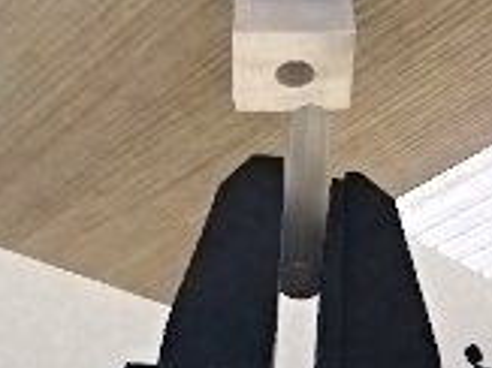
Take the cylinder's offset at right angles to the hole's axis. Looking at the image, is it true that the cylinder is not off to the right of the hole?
No
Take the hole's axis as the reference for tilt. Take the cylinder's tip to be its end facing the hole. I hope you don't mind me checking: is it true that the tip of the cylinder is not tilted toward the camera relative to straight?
Yes
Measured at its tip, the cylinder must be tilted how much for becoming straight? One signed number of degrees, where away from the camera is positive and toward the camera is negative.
-17°
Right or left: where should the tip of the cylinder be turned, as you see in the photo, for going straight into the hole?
left
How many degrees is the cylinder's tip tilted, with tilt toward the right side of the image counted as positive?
4°
